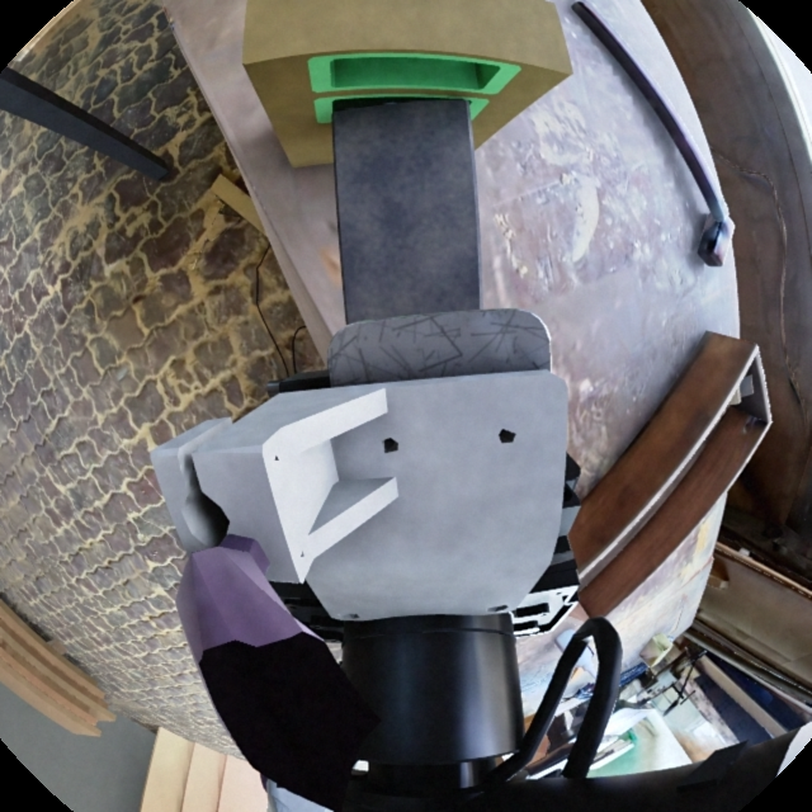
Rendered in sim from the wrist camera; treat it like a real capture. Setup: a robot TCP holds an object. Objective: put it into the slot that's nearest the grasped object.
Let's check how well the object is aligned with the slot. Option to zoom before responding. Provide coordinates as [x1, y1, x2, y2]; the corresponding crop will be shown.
[230, 70, 580, 420]
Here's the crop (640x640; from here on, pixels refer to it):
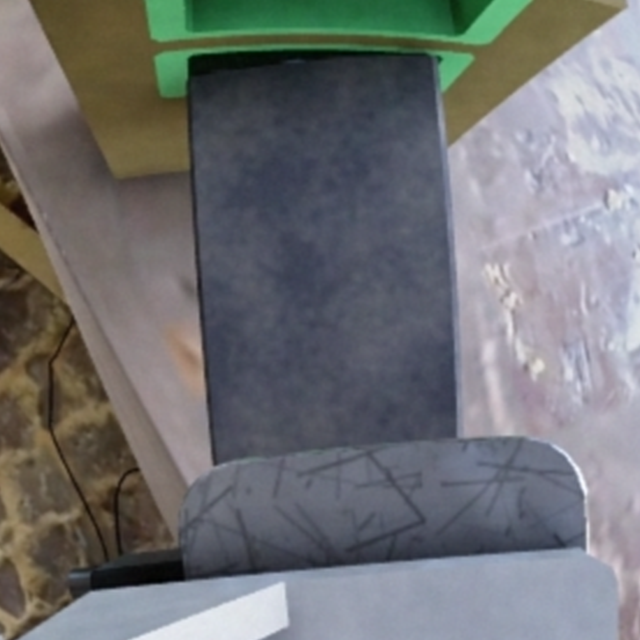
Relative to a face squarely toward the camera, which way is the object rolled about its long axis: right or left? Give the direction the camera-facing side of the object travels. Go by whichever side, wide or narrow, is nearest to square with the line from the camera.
Left
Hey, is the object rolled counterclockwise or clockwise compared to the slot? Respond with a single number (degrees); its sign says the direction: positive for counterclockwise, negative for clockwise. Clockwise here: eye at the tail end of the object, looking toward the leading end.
13.8
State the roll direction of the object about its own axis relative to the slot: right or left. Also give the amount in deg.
13.8° left
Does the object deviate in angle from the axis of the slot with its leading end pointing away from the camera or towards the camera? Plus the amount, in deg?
0.2° away
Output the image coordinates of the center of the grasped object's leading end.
(313, 72)
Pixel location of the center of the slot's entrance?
(313, 68)
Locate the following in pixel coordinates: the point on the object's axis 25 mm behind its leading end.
(319, 161)
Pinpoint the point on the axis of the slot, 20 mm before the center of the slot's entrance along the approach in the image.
(319, 138)
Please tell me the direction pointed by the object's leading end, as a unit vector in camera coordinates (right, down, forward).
[-0.06, -0.93, -0.36]
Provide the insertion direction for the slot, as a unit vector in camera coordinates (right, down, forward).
[-0.08, -0.93, -0.36]
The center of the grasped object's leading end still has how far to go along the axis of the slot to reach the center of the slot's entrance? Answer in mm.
1.2 mm
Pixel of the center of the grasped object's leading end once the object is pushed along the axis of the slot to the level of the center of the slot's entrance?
(312, 68)
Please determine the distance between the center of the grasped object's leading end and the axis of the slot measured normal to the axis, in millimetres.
0.2
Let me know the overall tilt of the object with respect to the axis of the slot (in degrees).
0.7
